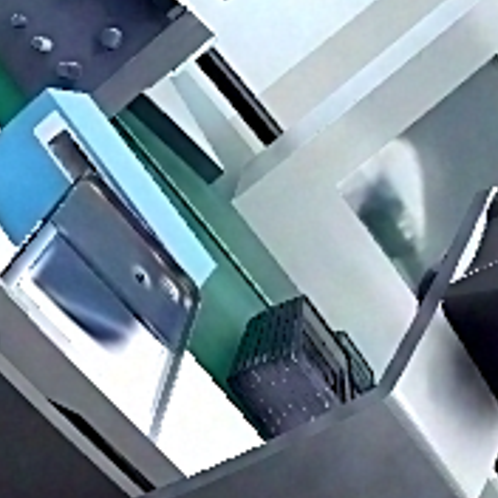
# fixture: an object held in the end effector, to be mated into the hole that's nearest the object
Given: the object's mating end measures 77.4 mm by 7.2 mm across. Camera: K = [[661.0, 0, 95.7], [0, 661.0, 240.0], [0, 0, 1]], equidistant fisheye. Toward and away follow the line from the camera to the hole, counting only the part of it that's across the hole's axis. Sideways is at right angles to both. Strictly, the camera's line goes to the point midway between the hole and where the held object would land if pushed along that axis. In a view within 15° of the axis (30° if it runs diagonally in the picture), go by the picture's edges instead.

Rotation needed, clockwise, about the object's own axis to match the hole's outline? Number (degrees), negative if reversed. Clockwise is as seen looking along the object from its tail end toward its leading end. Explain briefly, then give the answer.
Across its leading end, its midline runs from [91, 176] to [193, 289]
Matched to the hole, that would run from [91, 176] to [193, 289]
So it's rolled about 0°
So: 0
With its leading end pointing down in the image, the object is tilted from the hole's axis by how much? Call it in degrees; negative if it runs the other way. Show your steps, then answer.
Leading end at [143, 233]
50 mm back along its center line: [113, 292]
If it were straight, that would be at [109, 253]
The difference has a component of 37.8 px down in the image
At about 2.67 px/mm, that's 37.8 / 2.67 = 14.2 mm
Its tail end leans asin(14.2 / 50) = 16° that way, so its leading end points up in the image
So: -16
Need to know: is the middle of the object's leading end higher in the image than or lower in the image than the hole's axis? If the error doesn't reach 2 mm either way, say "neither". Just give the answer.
lower
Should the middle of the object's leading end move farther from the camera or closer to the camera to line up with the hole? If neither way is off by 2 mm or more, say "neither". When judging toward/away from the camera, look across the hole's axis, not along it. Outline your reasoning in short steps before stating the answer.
Leading end at [143, 233], hole at [107, 205]
Gap along the axis ≈ 11.0 mm
Pushed straight in, it lands at [150, 230]
Its miss has a component of 28.4 px closer to the camera
Scale that way ≈ 2.07 px/mm
Offset = 28.4 / 2.07 = 13.7 mm
So: farther
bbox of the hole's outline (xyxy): [45, 127, 171, 284]
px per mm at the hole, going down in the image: 2.2
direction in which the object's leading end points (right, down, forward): [0.29, -0.45, 0.85]
